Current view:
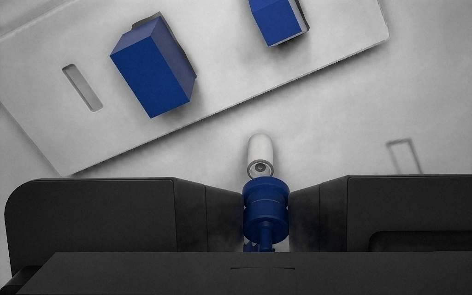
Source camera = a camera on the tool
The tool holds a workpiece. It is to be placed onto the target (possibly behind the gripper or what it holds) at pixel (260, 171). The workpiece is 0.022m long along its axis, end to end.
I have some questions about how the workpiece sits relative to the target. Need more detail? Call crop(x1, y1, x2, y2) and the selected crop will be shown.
crop(180, 140, 320, 280)
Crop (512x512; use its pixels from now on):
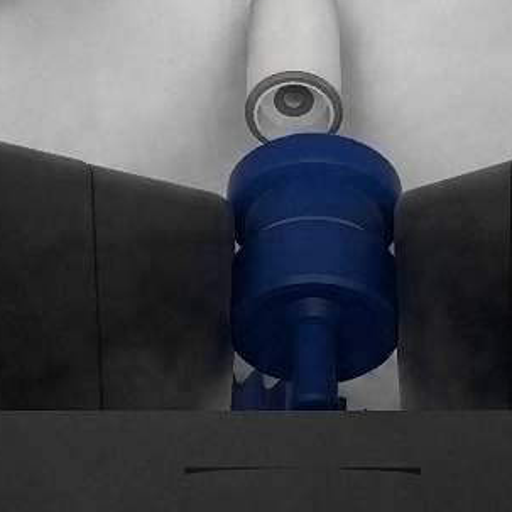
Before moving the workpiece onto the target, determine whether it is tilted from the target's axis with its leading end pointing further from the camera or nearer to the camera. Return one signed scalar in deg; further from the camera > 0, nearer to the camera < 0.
-10.2
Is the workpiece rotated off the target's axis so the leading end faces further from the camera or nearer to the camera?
nearer
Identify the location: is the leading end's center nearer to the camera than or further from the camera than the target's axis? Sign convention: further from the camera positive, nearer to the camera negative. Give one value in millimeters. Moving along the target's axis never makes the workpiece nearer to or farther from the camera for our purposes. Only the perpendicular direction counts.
+1.6
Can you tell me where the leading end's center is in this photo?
(314, 190)
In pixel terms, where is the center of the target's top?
(293, 115)
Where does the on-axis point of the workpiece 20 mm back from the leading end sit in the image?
(313, 386)
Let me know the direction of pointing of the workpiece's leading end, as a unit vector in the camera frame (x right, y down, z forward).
[0.04, -0.67, 0.74]
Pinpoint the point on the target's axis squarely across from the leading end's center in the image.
(293, 174)
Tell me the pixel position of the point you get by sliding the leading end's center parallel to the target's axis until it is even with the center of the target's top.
(313, 130)
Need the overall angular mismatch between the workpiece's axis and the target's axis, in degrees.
10.3°
